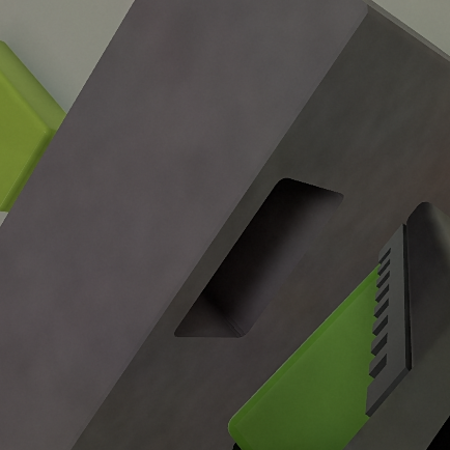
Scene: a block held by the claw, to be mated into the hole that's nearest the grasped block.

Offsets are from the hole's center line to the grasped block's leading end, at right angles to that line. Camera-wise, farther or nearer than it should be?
Nearer

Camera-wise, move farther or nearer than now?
Farther

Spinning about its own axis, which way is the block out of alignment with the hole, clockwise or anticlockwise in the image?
It's out clockwise.

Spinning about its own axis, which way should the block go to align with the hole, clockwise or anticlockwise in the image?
It should go anticlockwise.

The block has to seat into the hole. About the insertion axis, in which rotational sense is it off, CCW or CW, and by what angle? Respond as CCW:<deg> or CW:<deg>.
CW:13.3
